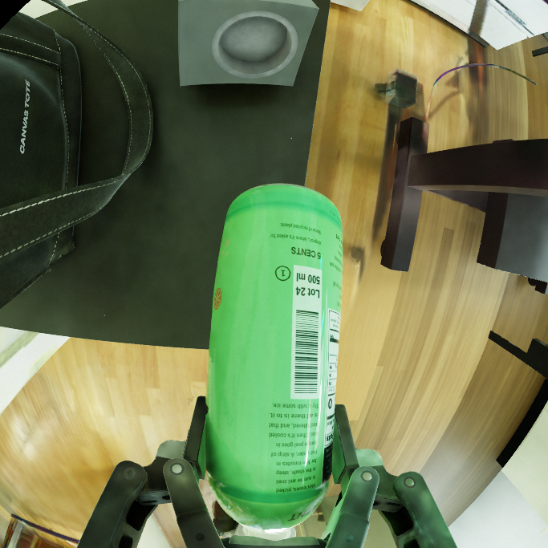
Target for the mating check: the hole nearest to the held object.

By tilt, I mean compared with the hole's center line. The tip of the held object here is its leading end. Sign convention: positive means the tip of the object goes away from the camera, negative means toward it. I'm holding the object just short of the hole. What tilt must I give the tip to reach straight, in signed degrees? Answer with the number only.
-3
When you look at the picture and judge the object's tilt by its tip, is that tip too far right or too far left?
The tip is too far right.
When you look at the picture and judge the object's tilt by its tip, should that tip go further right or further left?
The tip should go further left.
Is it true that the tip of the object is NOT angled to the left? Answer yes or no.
yes
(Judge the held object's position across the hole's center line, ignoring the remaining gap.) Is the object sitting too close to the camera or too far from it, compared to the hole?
Too far
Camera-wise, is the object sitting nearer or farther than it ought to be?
farther
